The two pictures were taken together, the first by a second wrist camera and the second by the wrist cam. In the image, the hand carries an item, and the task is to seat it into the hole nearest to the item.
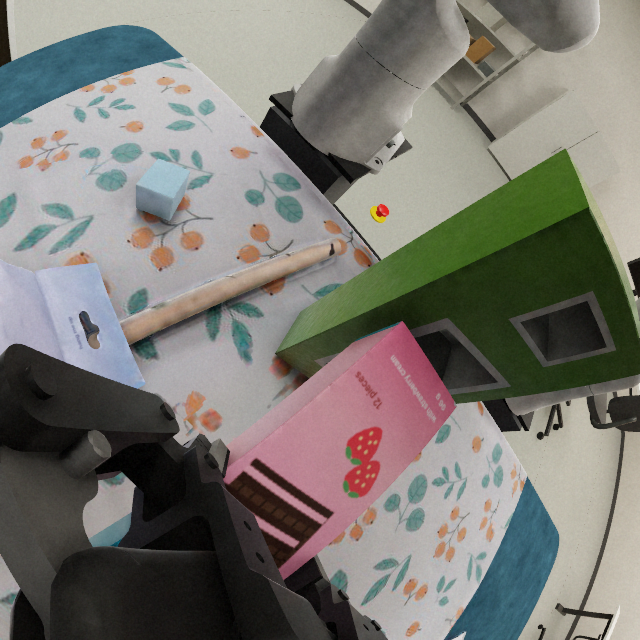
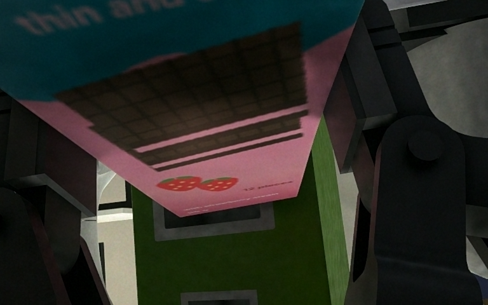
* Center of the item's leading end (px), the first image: (405, 369)
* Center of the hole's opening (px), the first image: (442, 364)
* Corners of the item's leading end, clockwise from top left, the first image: (357, 338), (403, 318), (458, 404), (405, 407)
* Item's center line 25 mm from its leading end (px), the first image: (374, 400)
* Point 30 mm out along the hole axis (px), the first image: (427, 411)
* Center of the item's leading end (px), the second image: (230, 157)
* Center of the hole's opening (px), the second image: (207, 177)
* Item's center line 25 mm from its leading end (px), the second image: (225, 140)
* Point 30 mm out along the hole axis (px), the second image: (173, 172)
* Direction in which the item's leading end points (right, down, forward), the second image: [0.05, 0.27, 0.96]
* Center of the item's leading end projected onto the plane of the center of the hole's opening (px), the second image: (244, 161)
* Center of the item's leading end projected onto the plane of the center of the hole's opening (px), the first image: (413, 345)
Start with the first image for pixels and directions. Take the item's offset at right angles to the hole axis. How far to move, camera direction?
10 mm away from the camera.
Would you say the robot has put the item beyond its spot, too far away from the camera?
No
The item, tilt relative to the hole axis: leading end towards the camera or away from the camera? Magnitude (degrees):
9° away
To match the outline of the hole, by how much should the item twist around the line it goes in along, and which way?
Clockwise, 5°.
